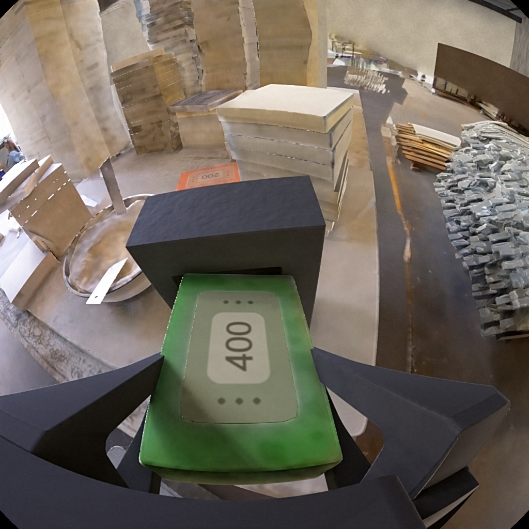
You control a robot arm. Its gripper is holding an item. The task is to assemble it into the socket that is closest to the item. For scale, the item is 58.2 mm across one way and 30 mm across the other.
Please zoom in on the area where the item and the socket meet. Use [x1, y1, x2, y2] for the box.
[90, 199, 420, 529]
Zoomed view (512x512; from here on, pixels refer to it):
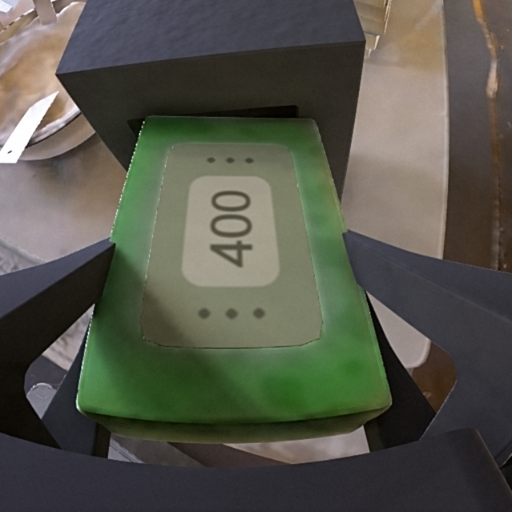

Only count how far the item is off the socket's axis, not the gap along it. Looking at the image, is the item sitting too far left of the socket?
No

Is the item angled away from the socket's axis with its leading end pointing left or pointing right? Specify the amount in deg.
0°

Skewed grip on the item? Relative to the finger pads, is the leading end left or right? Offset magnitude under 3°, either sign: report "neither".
neither

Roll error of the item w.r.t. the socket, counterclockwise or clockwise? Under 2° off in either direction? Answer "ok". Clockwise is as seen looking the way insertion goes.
clockwise

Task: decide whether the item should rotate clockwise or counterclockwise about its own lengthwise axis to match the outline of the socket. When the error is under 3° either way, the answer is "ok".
counterclockwise

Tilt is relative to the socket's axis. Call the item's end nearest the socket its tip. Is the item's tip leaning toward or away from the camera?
It's leaning away from the camera.

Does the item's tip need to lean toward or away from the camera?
It needs to lean toward the camera.
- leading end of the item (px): (229, 149)
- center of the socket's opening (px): (217, 138)
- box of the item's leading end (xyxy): [145, 113, 315, 179]
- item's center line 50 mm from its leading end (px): (230, 269)
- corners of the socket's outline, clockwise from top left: (124, 119), (298, 103), (300, 153), (154, 164)
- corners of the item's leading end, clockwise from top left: (145, 113), (315, 116), (304, 179), (154, 178)
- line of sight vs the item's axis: 39°
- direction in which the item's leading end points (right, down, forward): [-0.08, -0.53, 0.84]
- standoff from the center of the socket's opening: 5.0 mm
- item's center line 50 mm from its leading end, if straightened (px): (229, 290)
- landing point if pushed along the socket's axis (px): (230, 138)
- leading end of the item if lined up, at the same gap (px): (216, 149)
